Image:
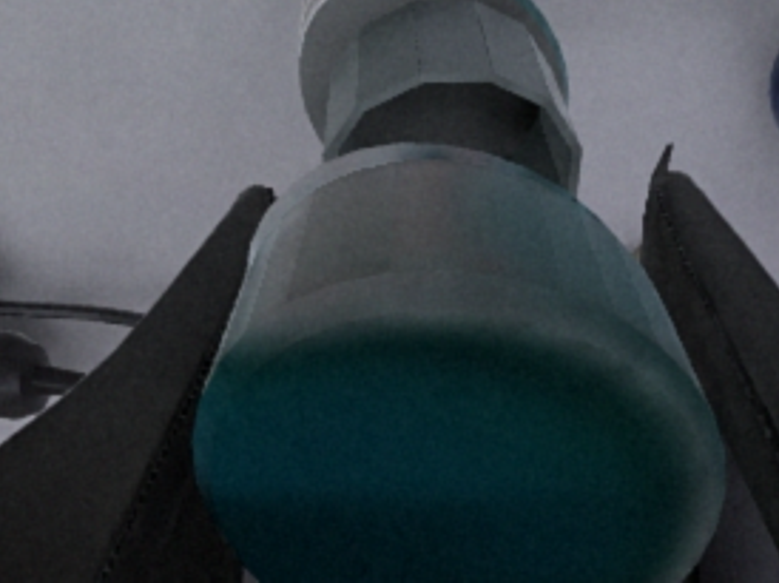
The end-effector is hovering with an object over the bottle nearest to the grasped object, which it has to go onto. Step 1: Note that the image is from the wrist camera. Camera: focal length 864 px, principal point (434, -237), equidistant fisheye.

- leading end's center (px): (450, 350)
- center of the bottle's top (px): (453, 182)
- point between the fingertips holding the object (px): (464, 216)
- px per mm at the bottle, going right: 8.6
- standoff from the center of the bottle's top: 28 mm
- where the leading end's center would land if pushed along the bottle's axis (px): (431, 178)

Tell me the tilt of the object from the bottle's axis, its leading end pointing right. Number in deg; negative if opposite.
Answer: +6

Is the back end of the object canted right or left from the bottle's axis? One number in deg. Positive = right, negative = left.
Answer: -6

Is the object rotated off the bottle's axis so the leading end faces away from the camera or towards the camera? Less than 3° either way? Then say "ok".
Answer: away

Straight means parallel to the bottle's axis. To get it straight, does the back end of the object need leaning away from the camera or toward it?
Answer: Away from the camera

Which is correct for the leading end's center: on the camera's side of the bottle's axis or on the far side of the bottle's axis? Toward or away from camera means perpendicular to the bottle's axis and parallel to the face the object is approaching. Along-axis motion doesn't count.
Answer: camera's side

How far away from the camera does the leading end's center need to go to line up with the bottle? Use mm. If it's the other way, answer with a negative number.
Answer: +1

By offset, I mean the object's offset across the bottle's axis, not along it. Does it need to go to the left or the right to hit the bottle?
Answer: right

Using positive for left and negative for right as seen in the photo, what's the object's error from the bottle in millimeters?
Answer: +2 mm
